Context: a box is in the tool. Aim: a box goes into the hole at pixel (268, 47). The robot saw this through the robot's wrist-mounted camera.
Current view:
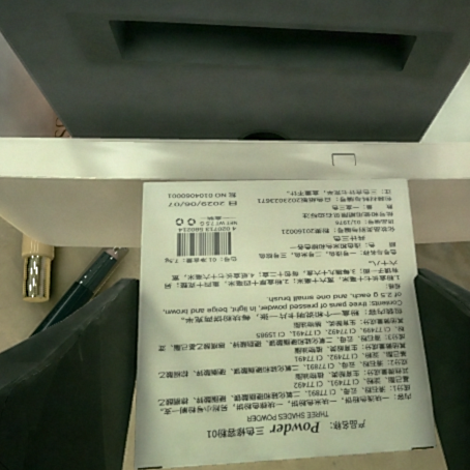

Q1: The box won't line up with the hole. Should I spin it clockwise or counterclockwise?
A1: Spin it 2° clockwise.
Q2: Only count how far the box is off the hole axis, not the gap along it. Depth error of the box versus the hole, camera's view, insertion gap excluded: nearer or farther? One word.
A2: farther
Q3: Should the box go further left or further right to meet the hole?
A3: left
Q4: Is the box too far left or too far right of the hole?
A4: right
